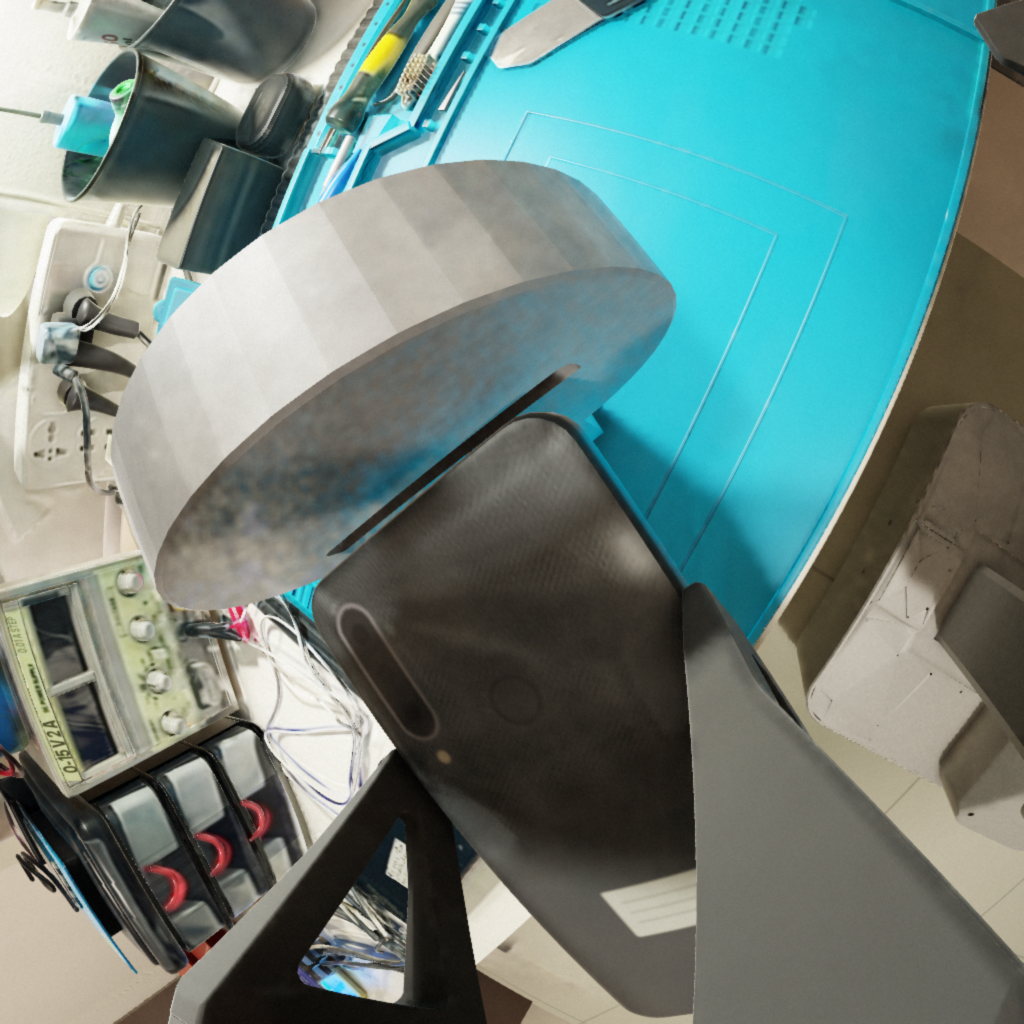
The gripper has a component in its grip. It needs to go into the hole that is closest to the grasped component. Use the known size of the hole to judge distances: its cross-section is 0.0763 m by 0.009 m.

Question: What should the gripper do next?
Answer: Swing the component's tail end 2° to the left, pivoting on its leading end. Shift the component 9.2 mm to the right and 8.3 mm further from the camera. Then push it straight in.
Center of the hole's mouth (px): [434, 472]
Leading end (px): [404, 509]
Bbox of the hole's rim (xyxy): [321, 361, 582, 558]
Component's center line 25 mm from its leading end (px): [474, 616]
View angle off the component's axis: 78°
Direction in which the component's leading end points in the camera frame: [-0.55, -0.83, 0.09]
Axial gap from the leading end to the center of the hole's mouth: 5.4 mm
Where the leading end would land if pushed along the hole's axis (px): [391, 486]
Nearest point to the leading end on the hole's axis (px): [447, 493]
